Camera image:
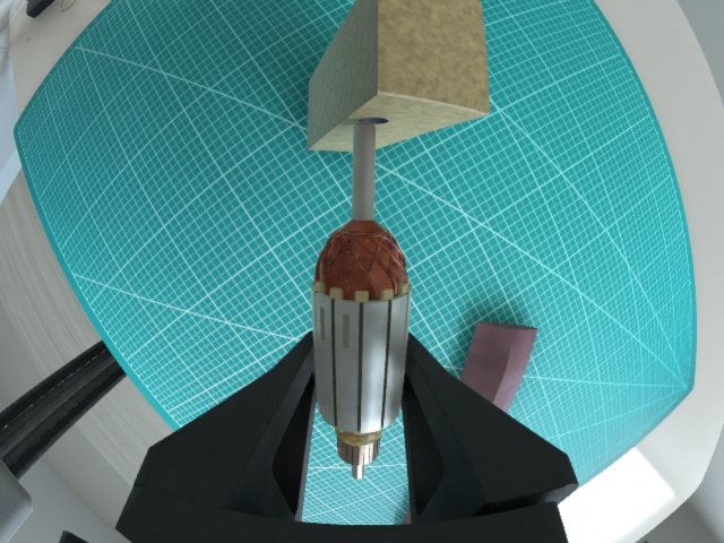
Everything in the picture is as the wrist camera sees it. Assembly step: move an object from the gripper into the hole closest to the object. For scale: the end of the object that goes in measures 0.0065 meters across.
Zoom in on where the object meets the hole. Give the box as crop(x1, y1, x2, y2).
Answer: crop(290, 100, 440, 250)
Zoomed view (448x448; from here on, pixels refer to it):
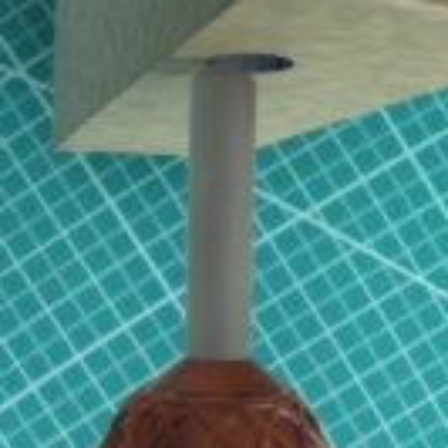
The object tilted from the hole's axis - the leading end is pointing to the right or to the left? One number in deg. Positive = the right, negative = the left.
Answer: 0
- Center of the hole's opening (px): (249, 63)
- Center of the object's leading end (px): (223, 72)
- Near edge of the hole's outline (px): (250, 52)
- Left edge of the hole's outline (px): (204, 62)
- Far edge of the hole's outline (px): (248, 73)
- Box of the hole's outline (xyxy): [205, 53, 294, 73]
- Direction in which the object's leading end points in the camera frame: [0.02, -0.96, -0.28]
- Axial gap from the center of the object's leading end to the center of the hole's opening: 1.5 mm
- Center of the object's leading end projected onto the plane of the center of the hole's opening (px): (223, 58)
